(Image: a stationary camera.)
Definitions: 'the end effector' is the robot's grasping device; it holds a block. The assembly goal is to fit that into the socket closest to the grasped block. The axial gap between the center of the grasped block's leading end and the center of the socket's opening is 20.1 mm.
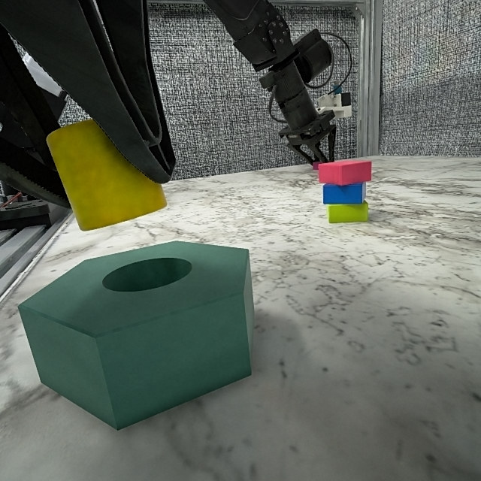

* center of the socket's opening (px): [148, 272]
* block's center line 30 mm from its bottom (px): [95, 130]
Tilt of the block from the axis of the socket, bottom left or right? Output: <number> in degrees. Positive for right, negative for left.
8
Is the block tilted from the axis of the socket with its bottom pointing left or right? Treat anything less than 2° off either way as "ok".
right
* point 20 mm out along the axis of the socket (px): [138, 218]
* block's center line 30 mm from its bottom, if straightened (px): [108, 127]
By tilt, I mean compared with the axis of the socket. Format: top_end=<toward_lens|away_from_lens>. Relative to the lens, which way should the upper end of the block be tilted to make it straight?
top_end=toward_lens
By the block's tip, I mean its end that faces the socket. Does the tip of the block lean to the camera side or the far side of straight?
It leans to the camera side, by 7°.
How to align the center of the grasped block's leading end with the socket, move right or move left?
right
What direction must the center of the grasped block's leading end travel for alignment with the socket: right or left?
right
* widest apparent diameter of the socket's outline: 92 px
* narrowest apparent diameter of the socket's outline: 30 px
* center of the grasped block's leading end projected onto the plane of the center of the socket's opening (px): [136, 272]
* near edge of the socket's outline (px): [152, 288]
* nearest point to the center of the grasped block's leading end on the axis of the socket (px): [138, 218]
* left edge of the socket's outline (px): [102, 281]
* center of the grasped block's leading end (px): [126, 218]
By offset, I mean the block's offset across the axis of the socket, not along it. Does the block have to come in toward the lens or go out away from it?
in
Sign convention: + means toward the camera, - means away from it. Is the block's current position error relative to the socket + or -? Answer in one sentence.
The error is -.
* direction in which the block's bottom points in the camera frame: [0.26, 0.94, 0.21]
